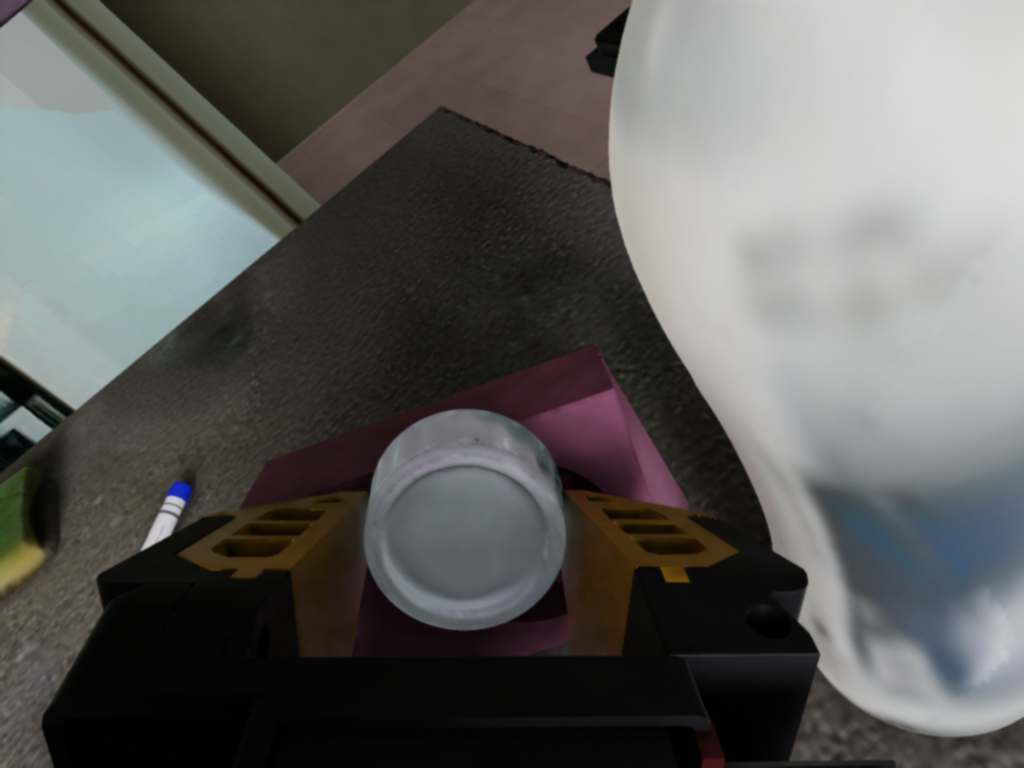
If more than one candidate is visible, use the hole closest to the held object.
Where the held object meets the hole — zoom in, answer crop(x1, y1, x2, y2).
crop(220, 198, 790, 768)
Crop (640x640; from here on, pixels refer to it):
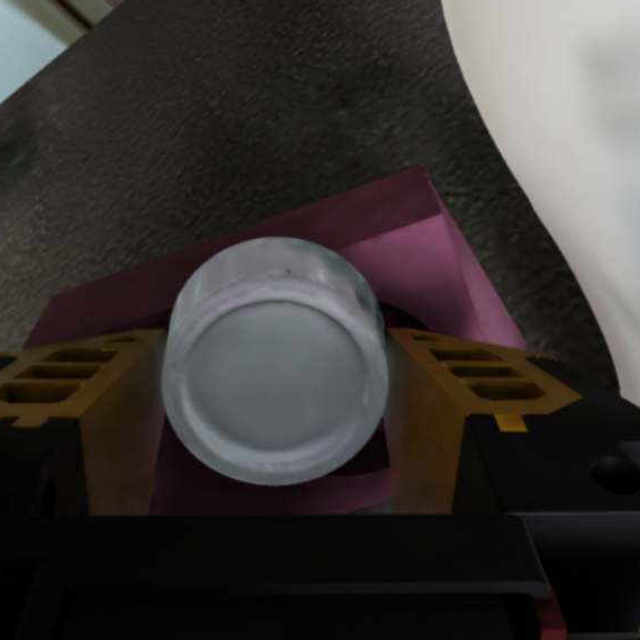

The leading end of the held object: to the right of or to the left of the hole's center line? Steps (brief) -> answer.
Leading end at [277, 338], hole at [344, 391]
Gap along the axis ≈ 6.8 mm
Pushed straight in, it lands at [278, 321]
Its miss has a component of 63.8 px left
Scale that way ≈ 4.39 px/mm
Offset = 63.8 / 4.39 = 14.5 mm
So: left

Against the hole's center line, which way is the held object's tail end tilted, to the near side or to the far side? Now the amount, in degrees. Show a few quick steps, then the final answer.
Leading end at [277, 338]
20 mm back along its center line: [275, 381]
If it were straight, that would be at [275, 394]
The difference has a component of 12.2 px to the near side
At about 4.37 px/mm, that's 12.2 / 4.37 = 2.8 mm
Its tail end leans asin(2.8 / 20) = 8° that way, so its leading end points to the far side
So: 8° to the near side

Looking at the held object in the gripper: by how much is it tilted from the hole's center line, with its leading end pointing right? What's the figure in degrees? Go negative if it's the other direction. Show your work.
Leading end at [277, 338]
20 mm back along its center line: [275, 381]
If it were straight, that would be at [275, 394]
The difference has a component of 1.1 px right
At about 5.25 px/mm, that's 1.1 / 5.25 = 0.2 mm
Its tail end leans asin(0.2 / 20) = 1° that way, so its leading end points left
So: -1

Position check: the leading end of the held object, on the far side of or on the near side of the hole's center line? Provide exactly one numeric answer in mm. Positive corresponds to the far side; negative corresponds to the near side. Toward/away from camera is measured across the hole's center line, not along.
-19.5

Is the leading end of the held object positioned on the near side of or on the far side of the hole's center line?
near side

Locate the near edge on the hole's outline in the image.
[342, 297]

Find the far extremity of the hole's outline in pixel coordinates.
[346, 476]

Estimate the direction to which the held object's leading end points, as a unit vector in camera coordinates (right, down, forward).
[-0.05, -0.25, 0.97]

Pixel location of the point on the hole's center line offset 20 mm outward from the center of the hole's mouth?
[350, 449]
